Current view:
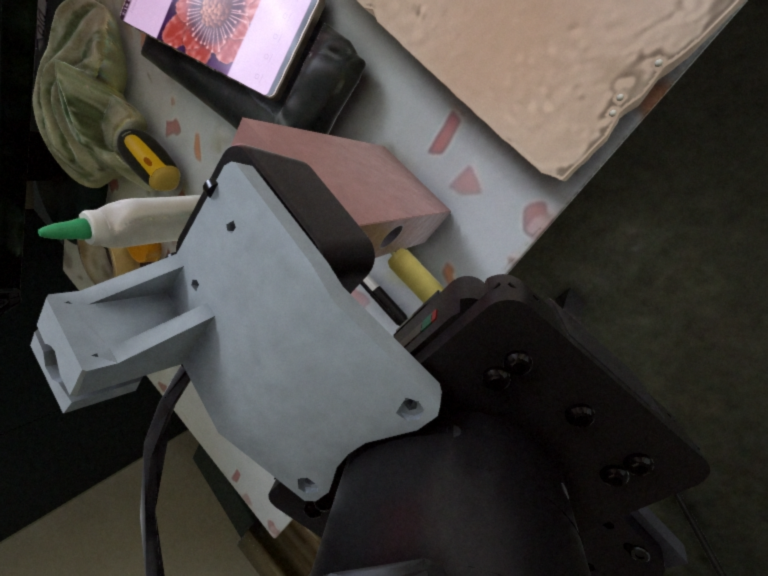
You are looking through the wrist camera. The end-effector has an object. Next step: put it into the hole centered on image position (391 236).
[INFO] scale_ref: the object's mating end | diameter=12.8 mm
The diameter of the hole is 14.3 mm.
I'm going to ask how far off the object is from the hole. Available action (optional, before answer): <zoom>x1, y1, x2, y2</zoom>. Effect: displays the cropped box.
<zoom>330, 200, 440, 310</zoom>
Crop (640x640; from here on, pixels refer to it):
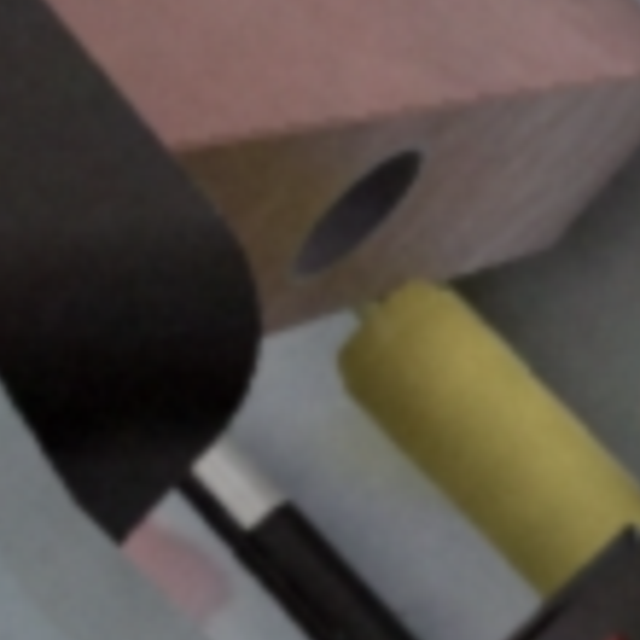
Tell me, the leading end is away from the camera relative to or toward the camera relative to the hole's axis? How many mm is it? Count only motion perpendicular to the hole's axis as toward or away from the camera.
Away, 11 mm
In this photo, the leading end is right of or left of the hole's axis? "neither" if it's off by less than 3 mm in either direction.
Left
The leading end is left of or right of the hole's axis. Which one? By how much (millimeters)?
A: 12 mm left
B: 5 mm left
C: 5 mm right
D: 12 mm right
B
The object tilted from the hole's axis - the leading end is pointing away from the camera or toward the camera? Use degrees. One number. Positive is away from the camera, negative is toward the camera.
-5
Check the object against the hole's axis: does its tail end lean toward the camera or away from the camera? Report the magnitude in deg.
Away, 5°
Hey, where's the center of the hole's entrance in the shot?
(358, 214)
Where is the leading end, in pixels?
(376, 320)
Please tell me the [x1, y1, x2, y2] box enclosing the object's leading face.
[328, 274, 423, 366]
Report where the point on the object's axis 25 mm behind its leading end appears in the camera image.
(575, 526)
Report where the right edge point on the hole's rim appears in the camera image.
(421, 152)
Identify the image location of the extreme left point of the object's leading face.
(329, 366)
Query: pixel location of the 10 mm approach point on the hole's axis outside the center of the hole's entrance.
(440, 299)
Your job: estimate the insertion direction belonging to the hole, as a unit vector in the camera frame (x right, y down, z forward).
[-0.67, -0.72, 0.19]
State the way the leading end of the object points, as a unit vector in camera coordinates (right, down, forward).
[-0.68, -0.72, 0.11]
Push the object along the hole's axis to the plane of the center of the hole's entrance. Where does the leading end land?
(339, 282)
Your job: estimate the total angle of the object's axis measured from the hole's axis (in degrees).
5°
